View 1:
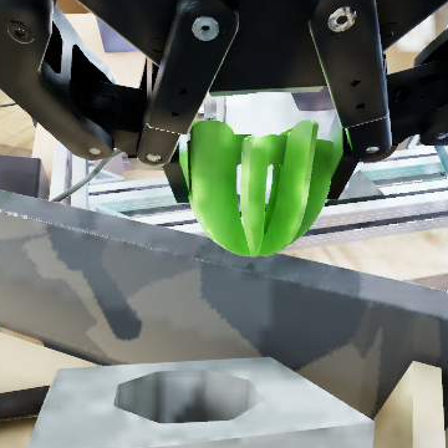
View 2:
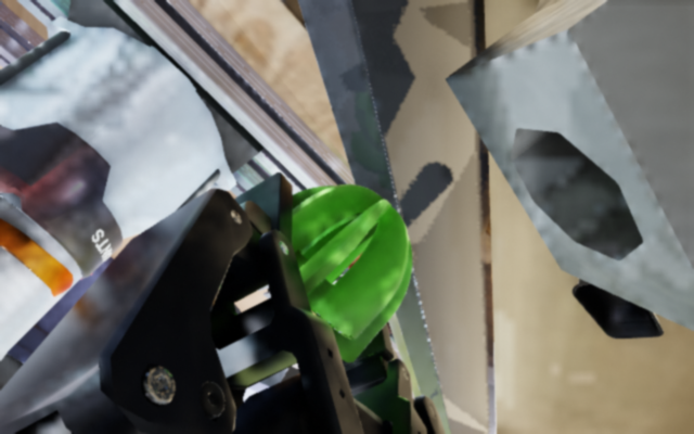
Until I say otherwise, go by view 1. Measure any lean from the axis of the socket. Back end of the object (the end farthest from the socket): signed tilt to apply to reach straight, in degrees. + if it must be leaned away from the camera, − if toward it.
14°
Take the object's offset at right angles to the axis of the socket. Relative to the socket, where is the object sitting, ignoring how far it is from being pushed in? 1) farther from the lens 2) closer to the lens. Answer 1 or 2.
1
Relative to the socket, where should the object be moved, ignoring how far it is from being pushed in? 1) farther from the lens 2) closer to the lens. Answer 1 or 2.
2
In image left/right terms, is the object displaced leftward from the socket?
No
